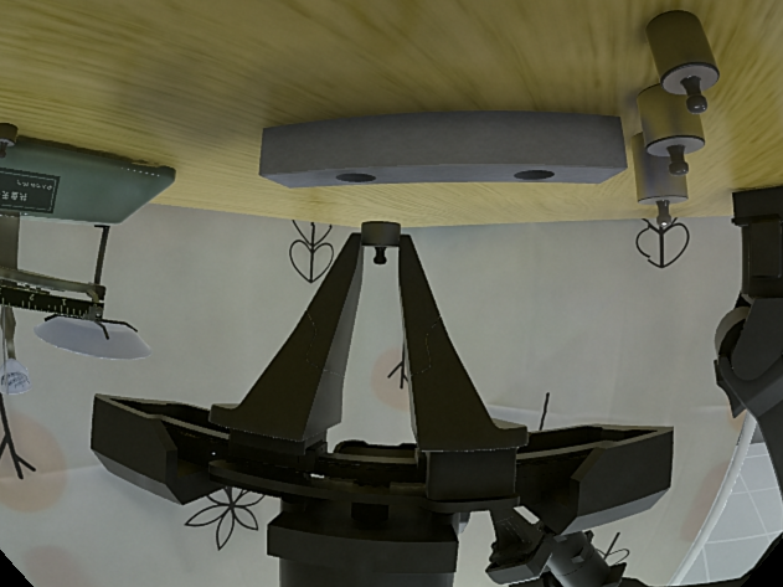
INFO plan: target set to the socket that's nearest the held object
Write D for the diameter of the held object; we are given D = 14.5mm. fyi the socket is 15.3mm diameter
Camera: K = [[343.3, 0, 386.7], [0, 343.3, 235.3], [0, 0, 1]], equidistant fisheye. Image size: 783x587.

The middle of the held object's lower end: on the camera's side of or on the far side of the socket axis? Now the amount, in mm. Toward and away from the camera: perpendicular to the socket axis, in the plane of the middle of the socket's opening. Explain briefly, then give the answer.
Leading end at (381, 223), socket at (355, 178)
Gap along the axis ≈ 17.2 mm
Pushed straight in, it lands at (381, 177)
Its miss has a component of 1.3 px towards the camera
Scale that way ≈ 0.6 px/mm
Offset = 1.3 / 0.6 = 2.2 mm
So: camera's side, 2.2 mm

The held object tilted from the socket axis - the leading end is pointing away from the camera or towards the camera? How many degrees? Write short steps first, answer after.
If it were straight, the held object would be seen about 85° from end-on
It's seen about 83° from end-on
Its rear end leans 85 - 83 = 2° towards the camera, so its leading end points away from the camera
So: away, 2°

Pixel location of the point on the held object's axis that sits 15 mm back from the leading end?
(379, 264)

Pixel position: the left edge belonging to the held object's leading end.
(361, 222)

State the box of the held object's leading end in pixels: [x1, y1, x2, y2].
[361, 220, 401, 225]

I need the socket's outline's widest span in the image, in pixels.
40 px

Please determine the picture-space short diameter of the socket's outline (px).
9 px

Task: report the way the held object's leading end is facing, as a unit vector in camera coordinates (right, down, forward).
[0.03, -1.00, 0.09]

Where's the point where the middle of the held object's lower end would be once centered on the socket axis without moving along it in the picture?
(354, 223)
